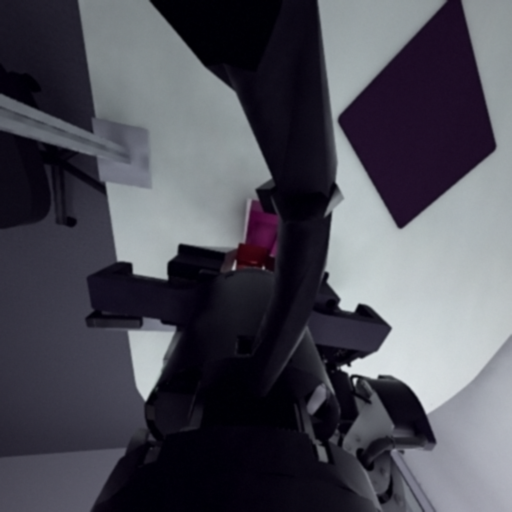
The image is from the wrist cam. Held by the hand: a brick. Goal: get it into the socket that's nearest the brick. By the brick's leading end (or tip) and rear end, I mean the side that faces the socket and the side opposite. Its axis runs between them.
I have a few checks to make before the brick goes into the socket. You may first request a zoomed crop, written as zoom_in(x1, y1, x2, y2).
zoom_in(220, 180, 320, 280)
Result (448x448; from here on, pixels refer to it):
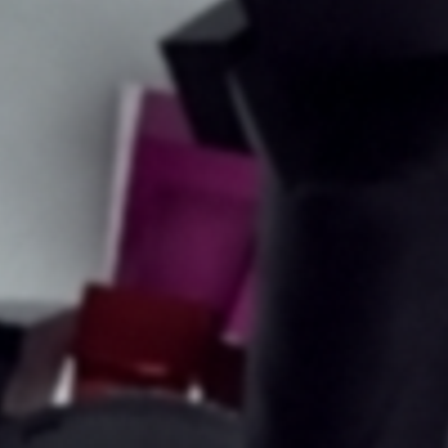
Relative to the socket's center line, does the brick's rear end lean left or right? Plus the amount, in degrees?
1° left
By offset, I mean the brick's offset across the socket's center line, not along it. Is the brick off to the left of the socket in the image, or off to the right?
It's off to the left.
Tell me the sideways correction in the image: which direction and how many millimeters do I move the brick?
Right, 14.4 mm
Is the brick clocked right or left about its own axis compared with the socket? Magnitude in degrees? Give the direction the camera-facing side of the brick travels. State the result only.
1° right
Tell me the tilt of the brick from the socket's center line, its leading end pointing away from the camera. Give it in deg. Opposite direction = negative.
-15
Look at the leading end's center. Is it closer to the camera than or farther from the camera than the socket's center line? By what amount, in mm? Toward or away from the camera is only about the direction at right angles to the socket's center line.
2.3 mm closer
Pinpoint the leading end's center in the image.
(135, 339)
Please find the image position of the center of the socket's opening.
(193, 271)
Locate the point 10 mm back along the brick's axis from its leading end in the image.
(130, 372)
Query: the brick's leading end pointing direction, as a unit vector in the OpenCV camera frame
[0.13, -0.92, 0.38]
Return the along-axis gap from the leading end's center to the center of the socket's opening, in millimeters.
31.0
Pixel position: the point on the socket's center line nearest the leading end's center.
(185, 350)
